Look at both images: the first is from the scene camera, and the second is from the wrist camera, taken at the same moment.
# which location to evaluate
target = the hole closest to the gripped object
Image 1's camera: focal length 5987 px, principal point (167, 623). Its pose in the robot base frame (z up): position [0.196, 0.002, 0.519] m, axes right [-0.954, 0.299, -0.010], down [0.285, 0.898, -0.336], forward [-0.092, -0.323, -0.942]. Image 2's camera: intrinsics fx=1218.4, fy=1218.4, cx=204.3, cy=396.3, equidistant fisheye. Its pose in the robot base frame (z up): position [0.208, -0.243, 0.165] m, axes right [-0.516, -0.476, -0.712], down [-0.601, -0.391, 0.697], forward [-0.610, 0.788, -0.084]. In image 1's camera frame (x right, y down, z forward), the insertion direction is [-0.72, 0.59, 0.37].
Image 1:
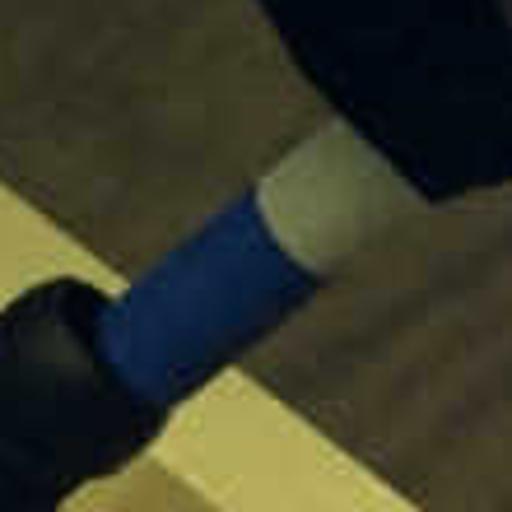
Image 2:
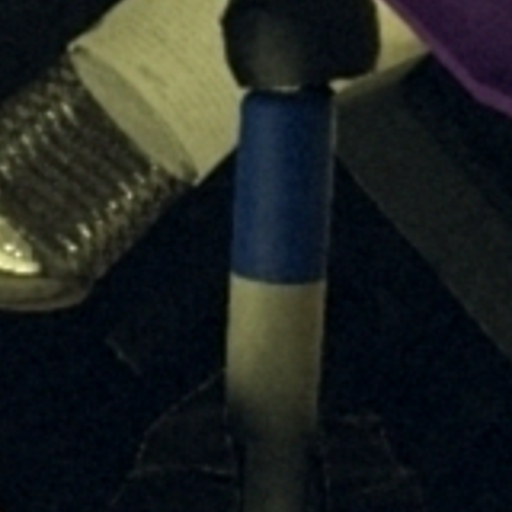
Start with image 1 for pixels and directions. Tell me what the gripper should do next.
Tilt the gripped object's rear end 10 degrees away from the camera, pivoting on its leading end. Shift the gripped object 1.8 mm up in the image and 1.7 mm away from the camera. Then slide it straight in.
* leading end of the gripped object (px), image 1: (137, 360)
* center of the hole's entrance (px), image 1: (115, 345)
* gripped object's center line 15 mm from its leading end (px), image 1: (284, 241)
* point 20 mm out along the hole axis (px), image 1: (322, 168)
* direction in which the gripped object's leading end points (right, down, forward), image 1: [-0.67, 0.52, 0.52]
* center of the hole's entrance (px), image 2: (307, 79)
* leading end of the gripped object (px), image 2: (288, 93)
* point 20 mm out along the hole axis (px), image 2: (332, 294)
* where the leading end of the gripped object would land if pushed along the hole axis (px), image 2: (287, 80)
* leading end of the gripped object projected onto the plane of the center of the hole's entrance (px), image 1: (126, 370)

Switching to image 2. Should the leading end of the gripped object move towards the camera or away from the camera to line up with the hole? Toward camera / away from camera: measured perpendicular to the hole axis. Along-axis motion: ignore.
towards

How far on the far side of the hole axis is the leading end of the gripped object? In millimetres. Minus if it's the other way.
1.7
